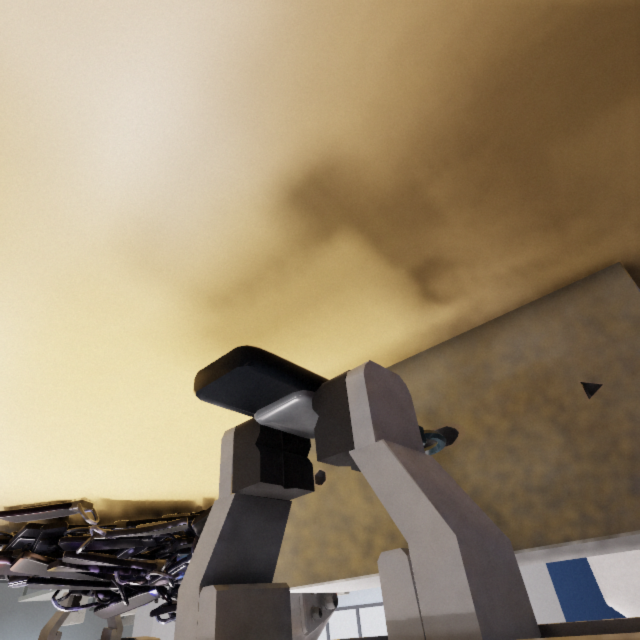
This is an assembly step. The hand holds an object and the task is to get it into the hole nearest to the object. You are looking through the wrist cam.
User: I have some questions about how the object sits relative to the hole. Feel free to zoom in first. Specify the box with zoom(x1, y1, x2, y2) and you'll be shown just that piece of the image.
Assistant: zoom(380, 370, 520, 510)
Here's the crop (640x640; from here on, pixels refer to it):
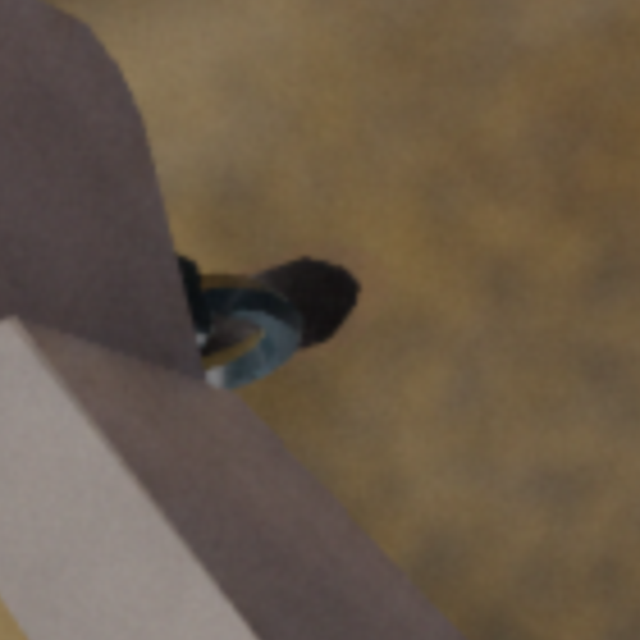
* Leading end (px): (228, 376)
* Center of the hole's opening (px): (236, 324)
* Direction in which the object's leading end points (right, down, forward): [0.65, 0.39, 0.65]
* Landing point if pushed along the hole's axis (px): (300, 407)
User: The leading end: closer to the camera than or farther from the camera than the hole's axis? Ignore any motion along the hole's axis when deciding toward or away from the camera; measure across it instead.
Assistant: Closer
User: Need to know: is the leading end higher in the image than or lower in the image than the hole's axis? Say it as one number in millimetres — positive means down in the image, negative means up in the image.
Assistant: 3.9
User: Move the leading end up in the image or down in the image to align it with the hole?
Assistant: Up
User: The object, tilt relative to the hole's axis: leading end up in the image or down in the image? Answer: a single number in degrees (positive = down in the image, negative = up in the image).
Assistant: -1
